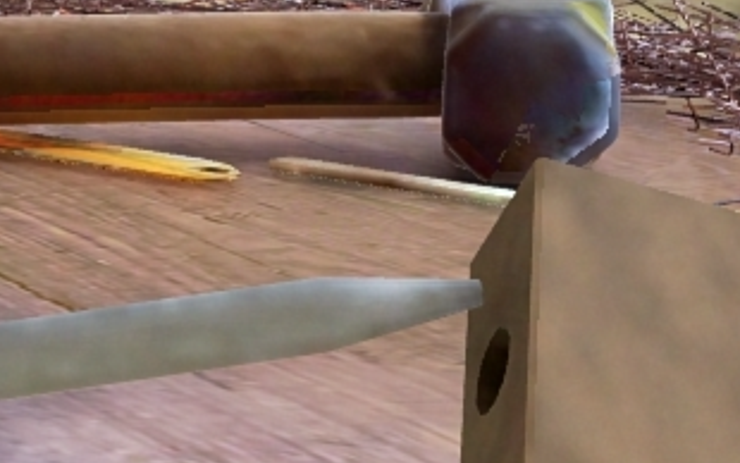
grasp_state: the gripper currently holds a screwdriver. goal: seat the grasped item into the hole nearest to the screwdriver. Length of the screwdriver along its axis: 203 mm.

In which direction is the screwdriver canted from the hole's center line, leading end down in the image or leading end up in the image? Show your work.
Leading end at (480, 292)
30 mm back along its center line: (75, 348)
If it were straight, that would be at (85, 187)
The difference has a component of 158.4 px down in the image
At about 14.12 px/mm, that's 158.4 / 14.12 = 11.2 mm
Its back end leans asin(11.2 / 30) = 22° that way, so its leading end points up in the image
Answer: Up
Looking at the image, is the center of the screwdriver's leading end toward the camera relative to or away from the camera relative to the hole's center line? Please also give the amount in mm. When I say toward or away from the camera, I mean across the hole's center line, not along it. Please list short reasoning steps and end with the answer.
Leading end at (480, 292), hole at (492, 370)
Gap along the axis ≈ 2.5 mm
Pushed straight in, it lands at (511, 301)
Its miss has a component of 0.8 px toward the camera
Scale that way ≈ 3.72 px/mm
Offset = 0.8 / 3.72 = 0.2 mm
Answer: Toward, 0.2 mm
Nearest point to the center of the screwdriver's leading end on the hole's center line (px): (461, 362)
